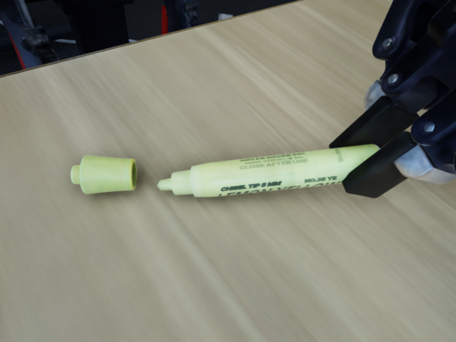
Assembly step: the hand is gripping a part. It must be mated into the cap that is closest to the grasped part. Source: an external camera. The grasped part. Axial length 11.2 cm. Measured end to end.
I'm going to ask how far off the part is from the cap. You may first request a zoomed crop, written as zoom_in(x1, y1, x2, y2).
zoom_in(110, 120, 230, 240)
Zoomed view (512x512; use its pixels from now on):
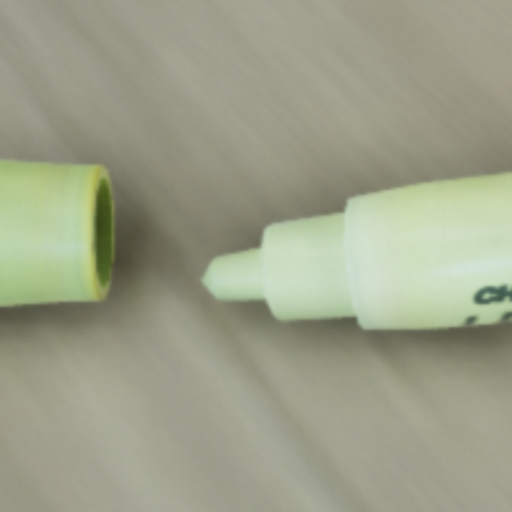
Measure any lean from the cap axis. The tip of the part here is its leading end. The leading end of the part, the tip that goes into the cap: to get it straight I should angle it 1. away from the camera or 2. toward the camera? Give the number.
2
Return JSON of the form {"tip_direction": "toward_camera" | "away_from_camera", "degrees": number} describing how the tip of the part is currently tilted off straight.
{"tip_direction": "away_from_camera", "degrees": 11.9}
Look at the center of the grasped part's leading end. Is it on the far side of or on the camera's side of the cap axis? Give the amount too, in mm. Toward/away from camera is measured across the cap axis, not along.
4.3 mm to the far side
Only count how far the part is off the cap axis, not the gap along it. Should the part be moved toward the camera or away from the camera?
toward the camera
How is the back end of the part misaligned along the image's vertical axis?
Tilted up
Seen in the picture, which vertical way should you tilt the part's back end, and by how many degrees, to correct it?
Down, 5.8°
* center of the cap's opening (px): (103, 232)
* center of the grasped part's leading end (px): (201, 280)
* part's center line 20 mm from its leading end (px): (364, 262)
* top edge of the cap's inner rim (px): (103, 177)
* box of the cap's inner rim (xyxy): [94, 177, 112, 287]
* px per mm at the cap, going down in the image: 8.6
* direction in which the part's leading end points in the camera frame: [-0.99, 0.11, 0.03]
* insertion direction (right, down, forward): [-0.99, 0.00, -0.17]
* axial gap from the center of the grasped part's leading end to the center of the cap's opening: 10.7 mm
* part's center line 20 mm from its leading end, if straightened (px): (367, 278)
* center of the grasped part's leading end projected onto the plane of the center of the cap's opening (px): (109, 281)
